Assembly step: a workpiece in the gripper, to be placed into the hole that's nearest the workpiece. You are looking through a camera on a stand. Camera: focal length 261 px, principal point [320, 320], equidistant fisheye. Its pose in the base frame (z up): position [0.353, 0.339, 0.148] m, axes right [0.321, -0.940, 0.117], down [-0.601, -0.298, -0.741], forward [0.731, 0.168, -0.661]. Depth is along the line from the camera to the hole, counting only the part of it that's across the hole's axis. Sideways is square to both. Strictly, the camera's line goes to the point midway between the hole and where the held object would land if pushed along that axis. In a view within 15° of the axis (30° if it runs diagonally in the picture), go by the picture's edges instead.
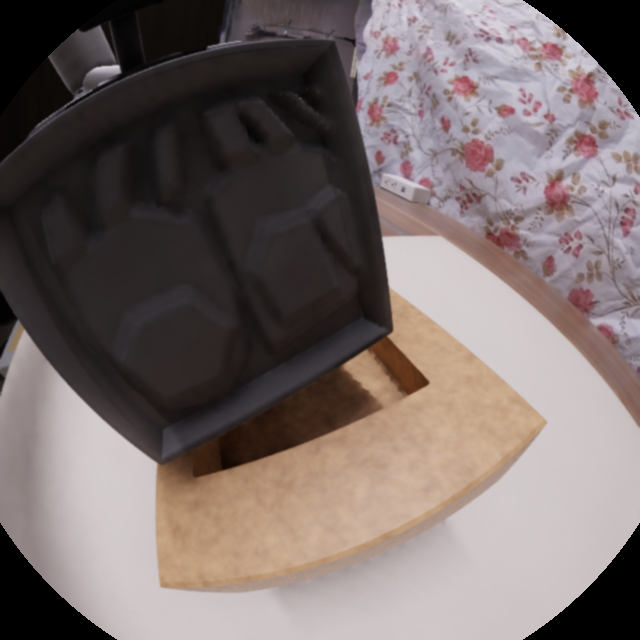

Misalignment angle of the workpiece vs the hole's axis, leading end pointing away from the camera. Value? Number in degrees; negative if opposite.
1
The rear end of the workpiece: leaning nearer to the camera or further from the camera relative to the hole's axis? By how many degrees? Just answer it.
1° nearer
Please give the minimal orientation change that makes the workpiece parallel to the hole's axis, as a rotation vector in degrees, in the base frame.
[1, 2, -1]
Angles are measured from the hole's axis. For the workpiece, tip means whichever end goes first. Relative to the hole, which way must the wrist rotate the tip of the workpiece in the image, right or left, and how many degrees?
Left, 2 degrees
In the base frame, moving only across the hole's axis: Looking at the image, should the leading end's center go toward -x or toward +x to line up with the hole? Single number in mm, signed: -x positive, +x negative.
-5.1
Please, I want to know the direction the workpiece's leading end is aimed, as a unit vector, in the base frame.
[0.03, -0.36, -0.93]
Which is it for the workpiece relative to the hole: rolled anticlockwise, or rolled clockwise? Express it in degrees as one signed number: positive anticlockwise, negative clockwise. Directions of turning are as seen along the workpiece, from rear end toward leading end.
11
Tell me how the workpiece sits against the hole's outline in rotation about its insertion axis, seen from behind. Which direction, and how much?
Counterclockwise, 11 degrees
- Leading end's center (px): [241, 334]
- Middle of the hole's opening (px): [282, 357]
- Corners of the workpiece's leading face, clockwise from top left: [158, 335], [290, 265], [395, 332], [161, 467]
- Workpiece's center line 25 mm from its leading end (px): [197, 247]
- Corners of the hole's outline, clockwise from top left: [198, 338], [337, 285], [431, 383], [193, 478]
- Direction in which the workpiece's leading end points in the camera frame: [0.24, 0.78, 0.58]
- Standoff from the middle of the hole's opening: 12.3 mm
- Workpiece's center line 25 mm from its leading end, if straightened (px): [201, 245]
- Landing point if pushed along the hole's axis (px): [258, 368]
